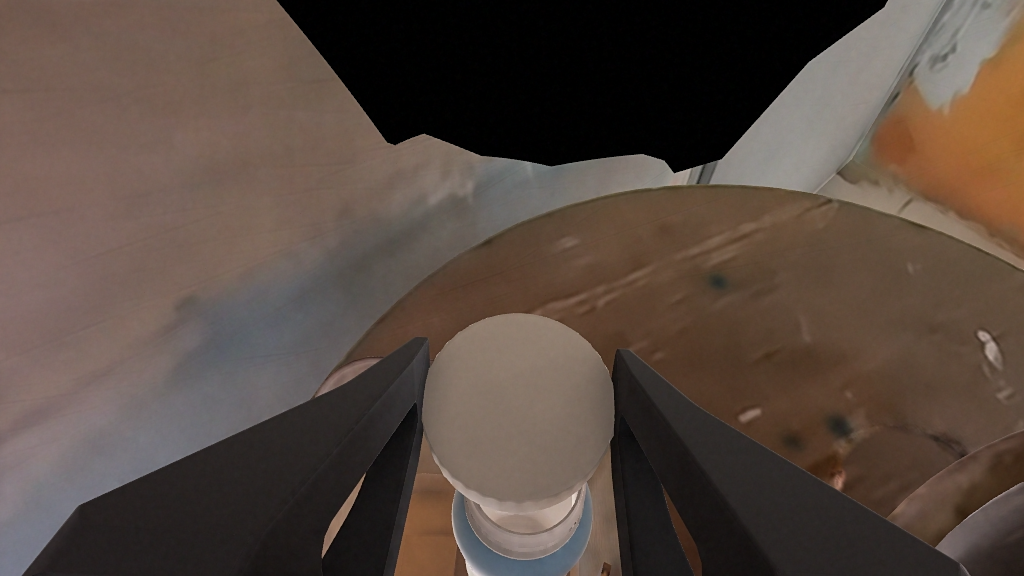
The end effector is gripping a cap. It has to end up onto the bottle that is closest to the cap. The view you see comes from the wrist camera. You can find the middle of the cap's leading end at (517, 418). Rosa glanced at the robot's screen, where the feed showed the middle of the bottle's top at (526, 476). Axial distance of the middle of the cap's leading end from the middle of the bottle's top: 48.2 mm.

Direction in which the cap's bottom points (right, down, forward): [-0.01, 0.48, 0.88]
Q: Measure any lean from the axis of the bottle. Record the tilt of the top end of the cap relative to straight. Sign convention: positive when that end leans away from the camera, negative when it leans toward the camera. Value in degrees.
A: -6°
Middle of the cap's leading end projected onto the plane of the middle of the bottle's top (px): (513, 482)
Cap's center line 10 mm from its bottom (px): (518, 405)
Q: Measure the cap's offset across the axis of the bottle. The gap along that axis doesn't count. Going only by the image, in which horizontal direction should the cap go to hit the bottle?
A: Rightward
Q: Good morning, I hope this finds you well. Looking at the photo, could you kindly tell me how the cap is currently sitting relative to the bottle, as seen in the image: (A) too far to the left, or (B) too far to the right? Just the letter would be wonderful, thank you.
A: A
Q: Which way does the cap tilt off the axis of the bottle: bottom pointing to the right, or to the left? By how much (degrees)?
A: 0°
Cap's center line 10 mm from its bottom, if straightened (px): (518, 400)
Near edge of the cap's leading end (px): (508, 513)
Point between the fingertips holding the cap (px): (520, 367)
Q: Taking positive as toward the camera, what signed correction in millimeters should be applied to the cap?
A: -2 mm
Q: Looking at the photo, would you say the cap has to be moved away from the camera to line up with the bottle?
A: Yes
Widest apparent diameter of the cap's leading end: 180 px
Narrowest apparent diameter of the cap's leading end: 176 px
